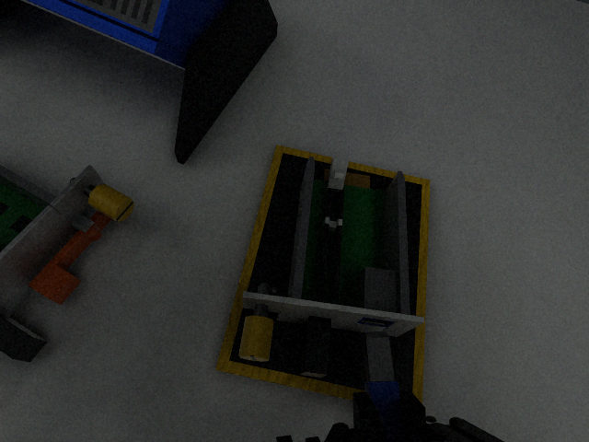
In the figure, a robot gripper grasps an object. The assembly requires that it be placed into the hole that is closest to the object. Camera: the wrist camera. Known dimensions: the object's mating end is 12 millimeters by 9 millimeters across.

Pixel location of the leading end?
[374, 332]

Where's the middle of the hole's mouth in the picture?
[376, 322]

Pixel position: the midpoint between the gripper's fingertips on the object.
[382, 409]

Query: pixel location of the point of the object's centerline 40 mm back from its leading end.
[385, 421]

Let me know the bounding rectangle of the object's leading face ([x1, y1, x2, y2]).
[362, 331, 387, 334]

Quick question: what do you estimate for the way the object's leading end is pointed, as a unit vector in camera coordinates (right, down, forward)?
[-0.03, -0.91, 0.42]

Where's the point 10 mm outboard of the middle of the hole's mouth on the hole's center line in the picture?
[375, 342]

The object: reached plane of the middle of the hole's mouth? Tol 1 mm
No

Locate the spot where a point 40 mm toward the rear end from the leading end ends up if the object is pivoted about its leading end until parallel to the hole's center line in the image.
[374, 420]

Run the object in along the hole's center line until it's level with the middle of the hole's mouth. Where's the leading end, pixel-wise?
[374, 321]

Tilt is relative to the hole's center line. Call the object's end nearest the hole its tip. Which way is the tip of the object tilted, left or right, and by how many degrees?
Left, 7.1 degrees

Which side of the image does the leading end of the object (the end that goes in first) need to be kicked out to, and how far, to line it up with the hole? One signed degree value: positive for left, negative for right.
-7.1°

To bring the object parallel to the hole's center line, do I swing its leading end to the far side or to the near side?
Far side

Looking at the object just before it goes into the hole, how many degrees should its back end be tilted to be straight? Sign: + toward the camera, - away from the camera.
+5.3°

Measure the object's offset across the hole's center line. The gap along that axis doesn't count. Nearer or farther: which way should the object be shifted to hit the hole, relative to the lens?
Farther
